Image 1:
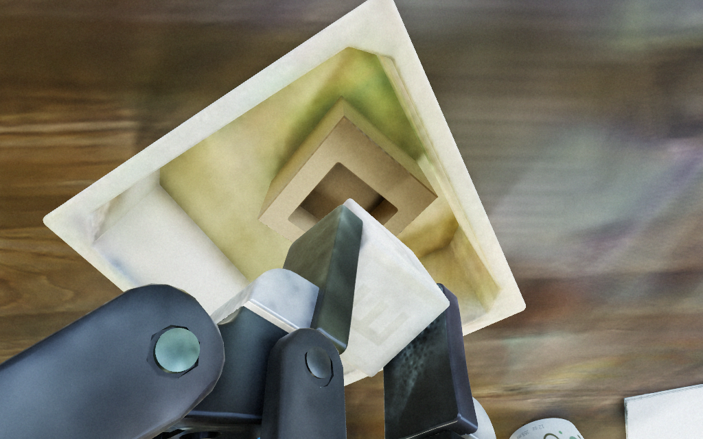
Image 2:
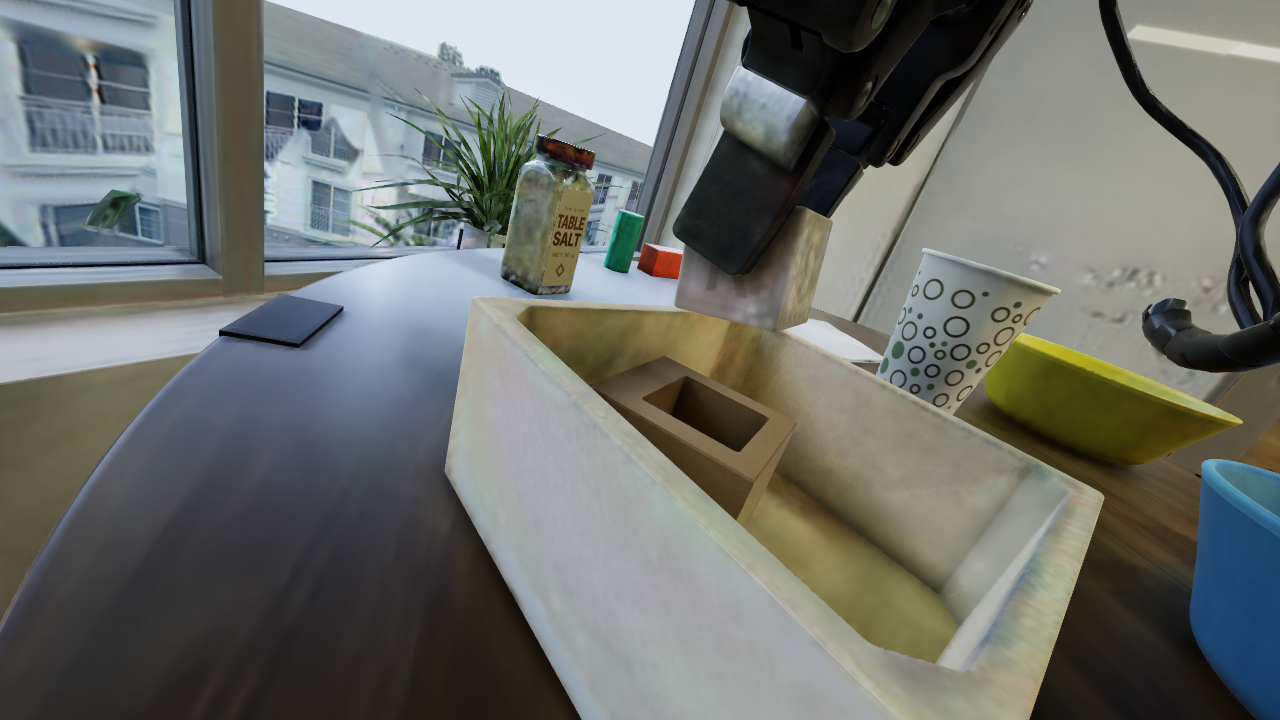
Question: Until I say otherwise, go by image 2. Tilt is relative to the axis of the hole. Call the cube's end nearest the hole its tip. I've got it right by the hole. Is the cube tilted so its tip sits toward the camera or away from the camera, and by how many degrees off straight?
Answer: Tip toward the camera, 4°
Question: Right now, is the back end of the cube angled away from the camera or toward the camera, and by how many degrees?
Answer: Away from the camera, 4 degrees
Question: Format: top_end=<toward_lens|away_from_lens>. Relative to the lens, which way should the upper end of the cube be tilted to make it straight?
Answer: top_end=toward_lens
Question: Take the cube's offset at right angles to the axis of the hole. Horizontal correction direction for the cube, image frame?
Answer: right
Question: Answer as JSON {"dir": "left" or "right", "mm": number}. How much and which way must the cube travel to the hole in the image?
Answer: {"dir": "right", "mm": 1.0}
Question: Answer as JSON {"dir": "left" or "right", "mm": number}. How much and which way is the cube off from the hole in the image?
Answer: {"dir": "left", "mm": 1.0}
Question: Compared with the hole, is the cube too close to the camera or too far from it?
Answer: Too far
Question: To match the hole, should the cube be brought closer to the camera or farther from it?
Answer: Closer
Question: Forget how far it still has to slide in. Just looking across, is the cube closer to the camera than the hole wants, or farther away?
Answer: farther away
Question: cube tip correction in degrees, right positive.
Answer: -9
